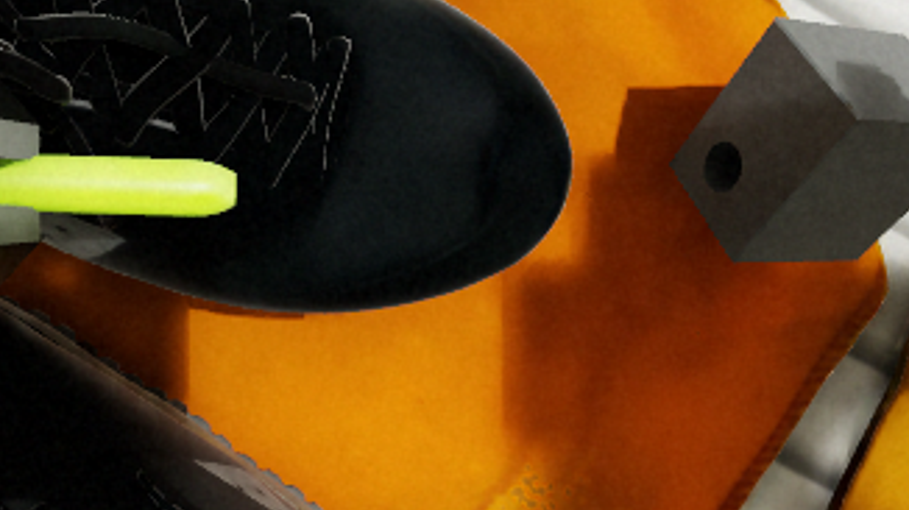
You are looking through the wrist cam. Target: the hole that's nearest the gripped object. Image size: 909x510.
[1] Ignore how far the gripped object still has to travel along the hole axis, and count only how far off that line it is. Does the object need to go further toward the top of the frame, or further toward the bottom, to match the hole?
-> Further toward the top
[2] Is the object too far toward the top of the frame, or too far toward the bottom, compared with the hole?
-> Too far toward the bottom
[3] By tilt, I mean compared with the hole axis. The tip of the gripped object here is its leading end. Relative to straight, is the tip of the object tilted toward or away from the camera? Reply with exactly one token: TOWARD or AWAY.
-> TOWARD
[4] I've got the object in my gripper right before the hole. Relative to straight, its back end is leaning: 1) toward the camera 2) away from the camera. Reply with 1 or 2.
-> 2
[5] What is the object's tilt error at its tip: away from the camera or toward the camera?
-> The tip is off by 15° toward the camera.
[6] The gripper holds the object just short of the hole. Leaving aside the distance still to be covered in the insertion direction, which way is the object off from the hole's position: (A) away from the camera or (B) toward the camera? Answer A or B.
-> B
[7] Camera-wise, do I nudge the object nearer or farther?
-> farther
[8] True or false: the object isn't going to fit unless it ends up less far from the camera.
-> False
